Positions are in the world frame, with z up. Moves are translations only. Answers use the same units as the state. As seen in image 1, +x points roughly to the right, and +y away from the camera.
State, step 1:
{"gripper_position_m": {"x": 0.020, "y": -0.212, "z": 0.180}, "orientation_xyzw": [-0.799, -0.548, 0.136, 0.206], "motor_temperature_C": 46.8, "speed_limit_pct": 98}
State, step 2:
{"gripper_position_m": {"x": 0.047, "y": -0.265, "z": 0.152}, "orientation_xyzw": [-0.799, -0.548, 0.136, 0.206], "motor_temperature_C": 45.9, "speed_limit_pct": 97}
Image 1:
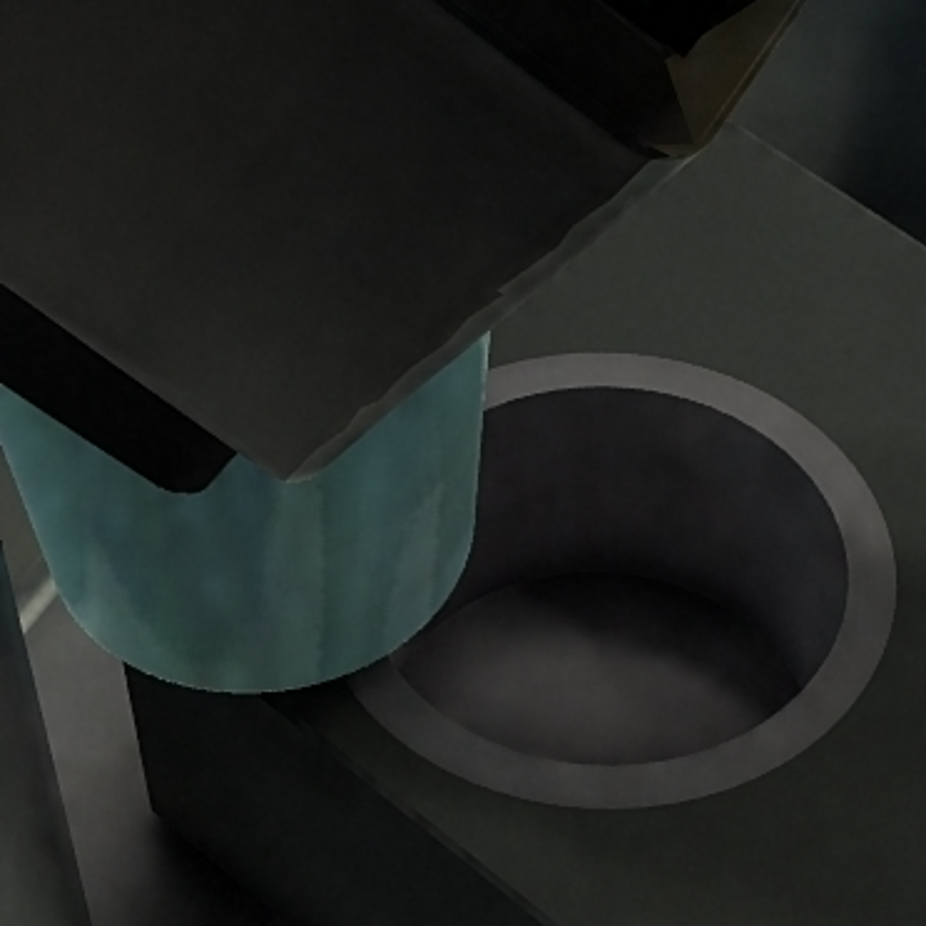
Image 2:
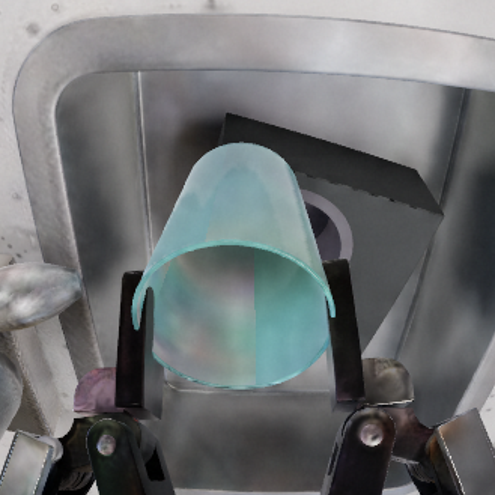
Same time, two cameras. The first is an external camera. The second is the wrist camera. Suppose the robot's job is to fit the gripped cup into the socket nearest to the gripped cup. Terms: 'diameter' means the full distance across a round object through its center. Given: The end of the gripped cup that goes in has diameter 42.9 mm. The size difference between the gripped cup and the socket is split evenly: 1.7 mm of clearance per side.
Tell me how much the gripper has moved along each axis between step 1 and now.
{"x": 0.027, "y": -0.053, "z": -0.028}
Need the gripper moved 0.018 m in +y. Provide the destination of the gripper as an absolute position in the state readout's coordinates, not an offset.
{"x": 0.047, "y": -0.247, "z": 0.152}
